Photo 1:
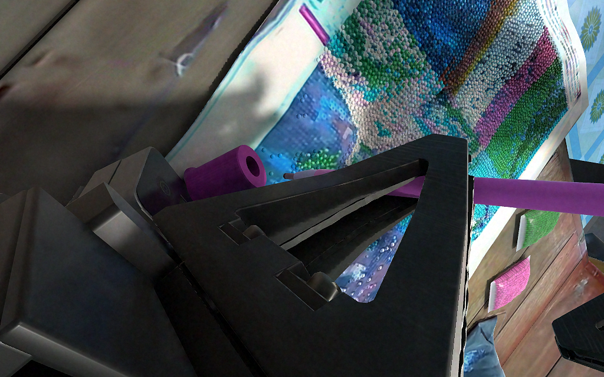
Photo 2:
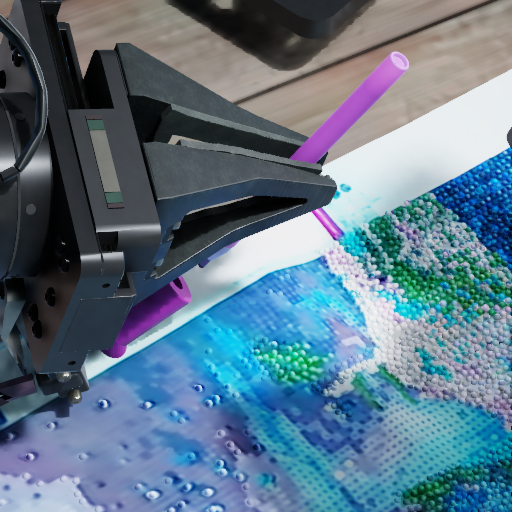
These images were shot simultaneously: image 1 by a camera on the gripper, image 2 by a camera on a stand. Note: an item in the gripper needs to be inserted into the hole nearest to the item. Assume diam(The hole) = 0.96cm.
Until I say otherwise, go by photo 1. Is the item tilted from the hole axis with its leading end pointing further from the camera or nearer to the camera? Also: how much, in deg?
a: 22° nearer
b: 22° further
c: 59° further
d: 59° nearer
b
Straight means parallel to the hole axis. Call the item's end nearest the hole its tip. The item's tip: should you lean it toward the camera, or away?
toward
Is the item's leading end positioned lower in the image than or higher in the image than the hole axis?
lower
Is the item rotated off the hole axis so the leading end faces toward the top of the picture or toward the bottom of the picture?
up
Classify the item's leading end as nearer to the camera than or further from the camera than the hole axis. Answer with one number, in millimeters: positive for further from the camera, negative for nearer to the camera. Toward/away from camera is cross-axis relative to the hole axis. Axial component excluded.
-3
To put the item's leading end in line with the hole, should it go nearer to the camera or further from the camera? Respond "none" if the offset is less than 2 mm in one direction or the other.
further
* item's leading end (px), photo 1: (284, 175)
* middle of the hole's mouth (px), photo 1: (253, 166)
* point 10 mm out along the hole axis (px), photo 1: (272, 157)
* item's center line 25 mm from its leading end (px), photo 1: (338, 180)
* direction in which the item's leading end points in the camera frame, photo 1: [-0.80, -0.08, 0.59]
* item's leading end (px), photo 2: (200, 265)
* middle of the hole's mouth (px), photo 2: (174, 277)
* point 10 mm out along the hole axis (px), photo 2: (197, 262)
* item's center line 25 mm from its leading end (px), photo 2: (239, 225)
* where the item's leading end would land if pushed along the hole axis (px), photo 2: (171, 285)
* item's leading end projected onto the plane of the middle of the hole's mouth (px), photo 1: (259, 187)
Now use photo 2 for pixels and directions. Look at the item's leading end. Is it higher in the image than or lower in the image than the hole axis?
lower
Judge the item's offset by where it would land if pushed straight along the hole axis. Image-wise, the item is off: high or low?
Low
